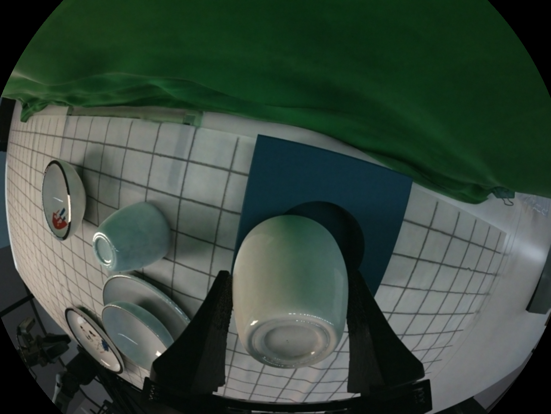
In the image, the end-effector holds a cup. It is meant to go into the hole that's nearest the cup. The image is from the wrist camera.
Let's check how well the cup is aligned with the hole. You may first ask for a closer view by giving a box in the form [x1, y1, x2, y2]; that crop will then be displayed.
[180, 130, 400, 350]
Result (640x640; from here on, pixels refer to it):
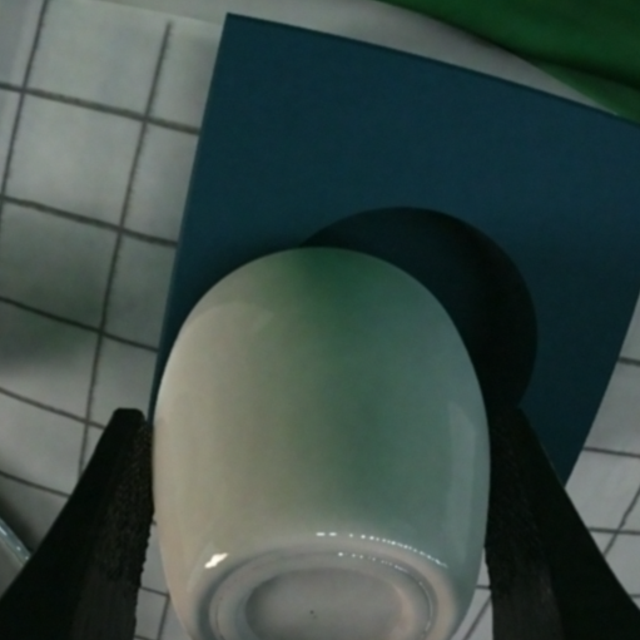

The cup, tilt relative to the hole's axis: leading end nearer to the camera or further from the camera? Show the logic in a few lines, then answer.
Leading end at [316, 389]
50 mm back along its center line: [320, 519]
If it were straight, that would be at [318, 504]
The difference has a component of 15.6 px further from the camera
At about 4.37 px/mm, that's 15.6 / 4.37 = 3.6 mm
Its rear end leans asin(3.6 / 50) = 4° that way, so its leading end points nearer to the camera
Final answer: Nearer

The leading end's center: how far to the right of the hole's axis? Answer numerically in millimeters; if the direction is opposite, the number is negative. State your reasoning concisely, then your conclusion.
Leading end at [316, 389], hole at [395, 357]
Gap along the axis ≈ 2.9 mm
Pushed straight in, it lands at [316, 385]
Its miss has a component of 83.6 px to the left
Scale that way ≈ 3.91 px/mm
Offset = 83.6 / 3.91 = 21.4 mm
Final answer: -21.4

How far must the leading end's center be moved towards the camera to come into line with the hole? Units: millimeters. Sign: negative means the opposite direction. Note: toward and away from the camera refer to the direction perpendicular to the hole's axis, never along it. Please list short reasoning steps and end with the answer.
Leading end at [316, 389], hole at [395, 357]
Gap along the axis ≈ 2.9 mm
Pushed straight in, it lands at [316, 385]
Its miss has a component of 12.3 px further from the camera
Scale that way ≈ 3.55 px/mm
Offset = 12.3 / 3.55 = 3.5 mm
Final answer: 3.5

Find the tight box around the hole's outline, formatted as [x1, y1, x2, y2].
[247, 206, 536, 481]

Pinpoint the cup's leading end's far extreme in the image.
[340, 502]

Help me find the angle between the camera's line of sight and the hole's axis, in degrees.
23

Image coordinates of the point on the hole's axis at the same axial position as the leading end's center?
[397, 361]
